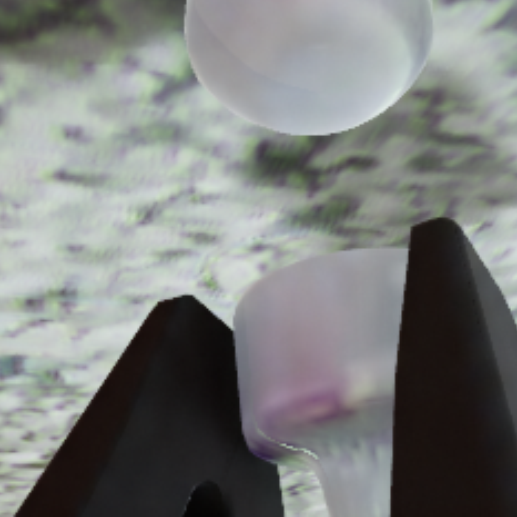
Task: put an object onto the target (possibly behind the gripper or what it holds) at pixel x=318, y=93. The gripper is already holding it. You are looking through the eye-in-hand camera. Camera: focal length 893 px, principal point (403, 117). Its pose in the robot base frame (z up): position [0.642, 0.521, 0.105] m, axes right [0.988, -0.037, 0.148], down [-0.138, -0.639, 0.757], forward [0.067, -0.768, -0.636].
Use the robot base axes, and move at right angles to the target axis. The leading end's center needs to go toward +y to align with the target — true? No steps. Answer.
Yes
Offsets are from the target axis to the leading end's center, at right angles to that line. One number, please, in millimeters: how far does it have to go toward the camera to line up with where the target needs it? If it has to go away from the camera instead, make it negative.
+0.7 mm
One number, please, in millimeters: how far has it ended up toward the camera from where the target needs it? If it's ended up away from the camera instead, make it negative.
-0.7 mm
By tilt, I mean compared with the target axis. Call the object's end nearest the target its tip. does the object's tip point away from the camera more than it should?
no
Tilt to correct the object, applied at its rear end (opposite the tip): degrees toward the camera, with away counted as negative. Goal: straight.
7°
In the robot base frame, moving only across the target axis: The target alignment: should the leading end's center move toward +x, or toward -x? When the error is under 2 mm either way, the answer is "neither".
neither
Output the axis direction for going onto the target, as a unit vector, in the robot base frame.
[0.00, 0.00, -1.00]
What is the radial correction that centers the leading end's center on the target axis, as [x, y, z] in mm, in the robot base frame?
[-1.0, 0.8, 0.0]
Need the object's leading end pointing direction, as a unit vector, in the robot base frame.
[0.01, 0.12, -0.99]
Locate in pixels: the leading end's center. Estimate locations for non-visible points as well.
(353, 295)
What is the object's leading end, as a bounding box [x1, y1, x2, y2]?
[233, 241, 470, 339]
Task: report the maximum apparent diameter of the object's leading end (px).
240 px
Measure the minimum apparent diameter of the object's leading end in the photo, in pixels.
92 px
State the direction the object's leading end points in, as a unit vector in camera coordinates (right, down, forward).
[-0.15, -0.83, 0.54]
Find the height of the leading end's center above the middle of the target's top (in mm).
25.7 mm
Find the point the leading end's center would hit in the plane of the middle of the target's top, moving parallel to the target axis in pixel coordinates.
(328, 96)
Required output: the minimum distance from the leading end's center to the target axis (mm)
1.3 mm
